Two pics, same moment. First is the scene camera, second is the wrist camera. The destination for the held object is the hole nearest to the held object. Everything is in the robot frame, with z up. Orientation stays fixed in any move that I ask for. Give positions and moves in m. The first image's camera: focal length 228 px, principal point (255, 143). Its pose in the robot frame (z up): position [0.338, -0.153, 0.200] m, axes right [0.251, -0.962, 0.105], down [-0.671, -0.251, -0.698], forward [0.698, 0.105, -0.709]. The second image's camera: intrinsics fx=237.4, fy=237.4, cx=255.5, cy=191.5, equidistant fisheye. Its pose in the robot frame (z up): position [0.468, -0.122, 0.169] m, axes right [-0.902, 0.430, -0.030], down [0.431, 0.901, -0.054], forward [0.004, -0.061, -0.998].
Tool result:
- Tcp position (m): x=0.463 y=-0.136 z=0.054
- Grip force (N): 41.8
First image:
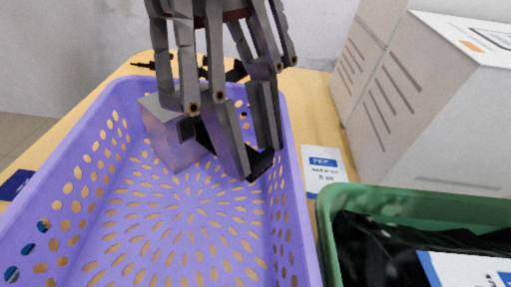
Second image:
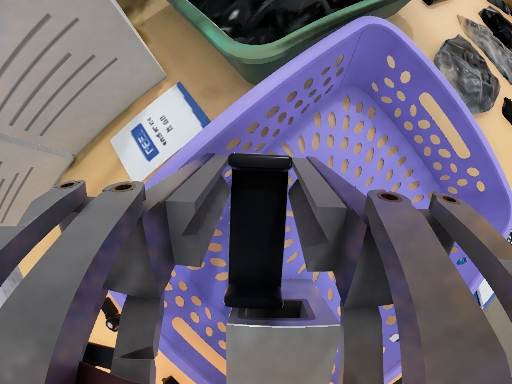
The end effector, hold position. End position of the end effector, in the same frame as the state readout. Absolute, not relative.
x=0.463 y=-0.136 z=0.054
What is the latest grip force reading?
41.8 N
